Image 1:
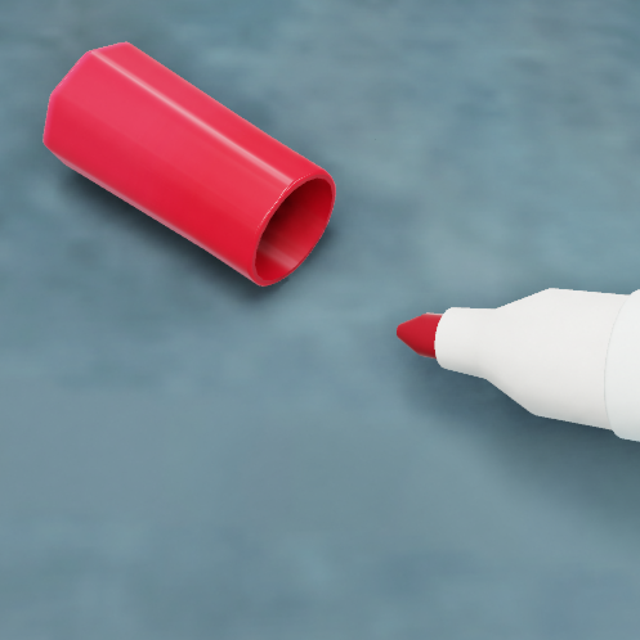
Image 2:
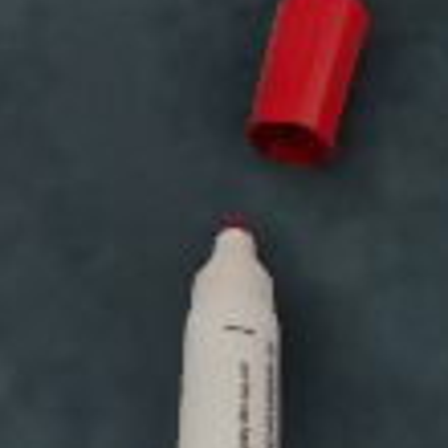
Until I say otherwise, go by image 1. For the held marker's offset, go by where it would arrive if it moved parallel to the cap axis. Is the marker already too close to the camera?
Yes
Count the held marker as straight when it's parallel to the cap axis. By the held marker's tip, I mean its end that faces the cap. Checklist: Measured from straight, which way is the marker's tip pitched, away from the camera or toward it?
The tip is pitched 13° away from the camera.
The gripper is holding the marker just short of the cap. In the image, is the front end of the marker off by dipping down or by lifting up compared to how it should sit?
down
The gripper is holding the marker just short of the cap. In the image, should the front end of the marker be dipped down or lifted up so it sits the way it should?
up
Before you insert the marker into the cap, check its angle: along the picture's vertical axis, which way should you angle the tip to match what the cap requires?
Up
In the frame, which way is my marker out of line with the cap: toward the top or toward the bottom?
bottom
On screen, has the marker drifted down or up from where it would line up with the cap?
Down
